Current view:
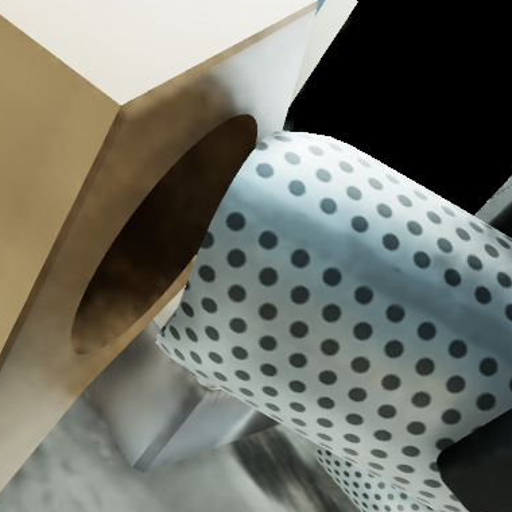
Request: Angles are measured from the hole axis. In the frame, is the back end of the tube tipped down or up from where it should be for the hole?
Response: up
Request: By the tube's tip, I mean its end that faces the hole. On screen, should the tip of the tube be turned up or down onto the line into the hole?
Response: up
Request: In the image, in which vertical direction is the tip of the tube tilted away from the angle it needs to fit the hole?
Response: Down
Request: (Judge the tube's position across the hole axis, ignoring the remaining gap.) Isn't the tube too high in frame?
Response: Yes
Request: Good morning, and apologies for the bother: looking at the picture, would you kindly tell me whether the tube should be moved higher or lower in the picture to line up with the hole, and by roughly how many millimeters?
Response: Lower, by 6.5 mm
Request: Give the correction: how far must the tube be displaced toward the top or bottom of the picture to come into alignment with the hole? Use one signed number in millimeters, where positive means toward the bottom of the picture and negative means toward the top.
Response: +6.5 mm
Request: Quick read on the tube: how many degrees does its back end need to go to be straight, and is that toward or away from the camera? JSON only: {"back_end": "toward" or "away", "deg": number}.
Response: {"back_end": "toward", "deg": 7.4}
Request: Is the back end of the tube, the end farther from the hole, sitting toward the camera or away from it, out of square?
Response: Away from it
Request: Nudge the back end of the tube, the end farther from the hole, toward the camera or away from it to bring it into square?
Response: Toward the camera
